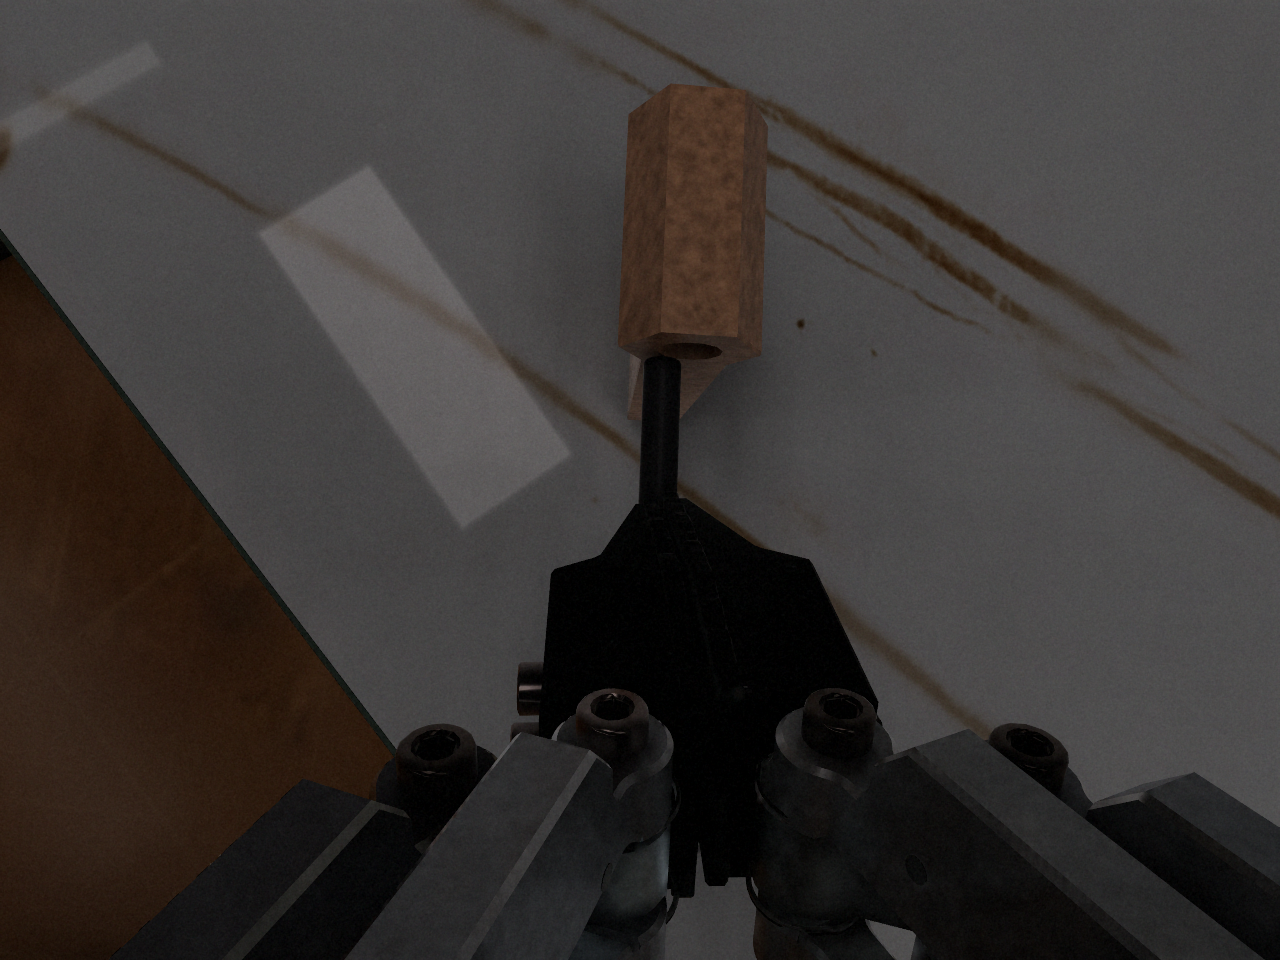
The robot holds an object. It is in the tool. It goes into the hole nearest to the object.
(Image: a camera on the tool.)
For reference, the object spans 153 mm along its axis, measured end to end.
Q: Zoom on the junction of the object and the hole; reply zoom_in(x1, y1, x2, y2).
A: zoom_in(570, 300, 800, 530)
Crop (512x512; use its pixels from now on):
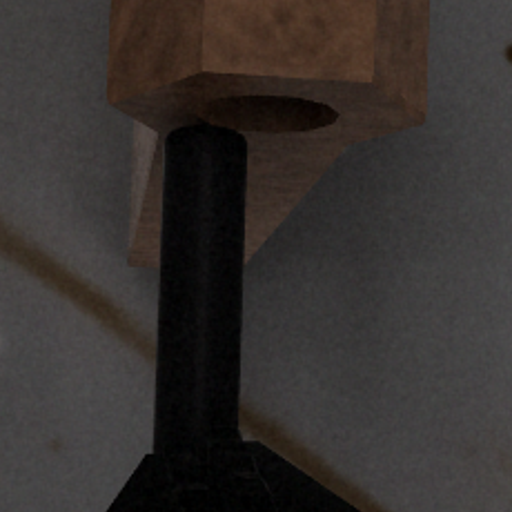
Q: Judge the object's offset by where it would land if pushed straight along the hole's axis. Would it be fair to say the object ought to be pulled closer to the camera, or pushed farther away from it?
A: pulled
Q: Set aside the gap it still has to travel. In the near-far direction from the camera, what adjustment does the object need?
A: Move it nearer the camera.
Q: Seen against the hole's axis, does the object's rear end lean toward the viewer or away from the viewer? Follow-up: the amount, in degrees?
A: Away, 0.6°
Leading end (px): (205, 132)
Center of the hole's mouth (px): (267, 114)
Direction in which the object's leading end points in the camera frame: [0.04, -0.99, 0.10]
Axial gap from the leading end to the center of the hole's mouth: 0.001 m
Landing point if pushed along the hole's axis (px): (206, 123)
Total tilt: 0.7°
